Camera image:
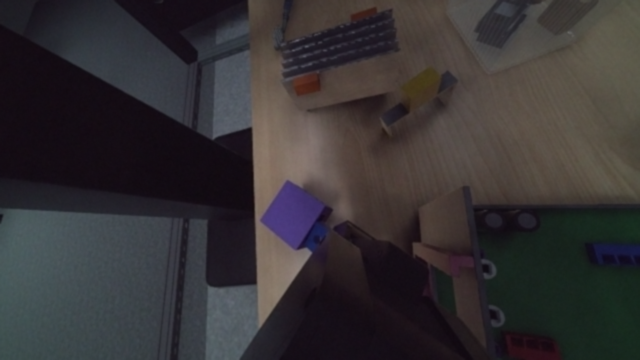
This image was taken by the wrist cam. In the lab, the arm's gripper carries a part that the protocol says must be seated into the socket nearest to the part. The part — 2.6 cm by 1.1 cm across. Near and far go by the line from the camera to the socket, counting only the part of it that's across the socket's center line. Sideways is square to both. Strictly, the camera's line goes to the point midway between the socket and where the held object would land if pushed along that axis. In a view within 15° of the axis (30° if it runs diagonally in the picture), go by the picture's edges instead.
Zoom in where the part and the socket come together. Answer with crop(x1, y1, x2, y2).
crop(250, 190, 350, 290)
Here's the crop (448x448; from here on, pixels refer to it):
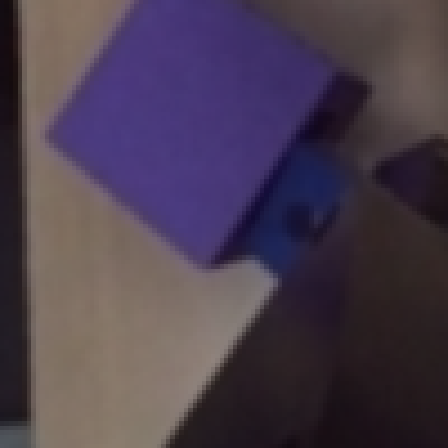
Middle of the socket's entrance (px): [288, 173]
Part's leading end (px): [285, 193]
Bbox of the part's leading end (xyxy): [242, 139, 327, 248]
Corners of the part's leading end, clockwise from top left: [297, 140], [327, 139], [274, 242], [242, 248]
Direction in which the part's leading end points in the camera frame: [-0.69, -0.44, 0.57]
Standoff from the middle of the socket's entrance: 2.0 mm
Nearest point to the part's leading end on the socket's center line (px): [296, 178]
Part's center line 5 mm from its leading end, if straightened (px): [304, 207]
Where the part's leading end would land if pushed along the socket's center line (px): [278, 187]
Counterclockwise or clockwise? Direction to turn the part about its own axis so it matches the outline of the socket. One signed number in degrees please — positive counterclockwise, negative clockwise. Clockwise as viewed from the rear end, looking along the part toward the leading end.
-14
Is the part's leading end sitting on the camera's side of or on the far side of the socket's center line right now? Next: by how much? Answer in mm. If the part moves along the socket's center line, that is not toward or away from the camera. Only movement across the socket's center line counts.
Unclear from this view: probably between 12.0 mm to the camera's side and 5.0 mm to the far side. I'd look again from closer, or from another side.
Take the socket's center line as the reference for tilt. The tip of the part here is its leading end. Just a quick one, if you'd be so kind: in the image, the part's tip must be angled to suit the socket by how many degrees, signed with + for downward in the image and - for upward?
+3°
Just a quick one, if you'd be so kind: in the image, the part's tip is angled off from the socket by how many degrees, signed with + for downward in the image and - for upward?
-3°
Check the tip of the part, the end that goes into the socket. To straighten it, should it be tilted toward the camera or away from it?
Toward the camera
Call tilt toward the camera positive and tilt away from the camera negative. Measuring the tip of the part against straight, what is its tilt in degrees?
-14°
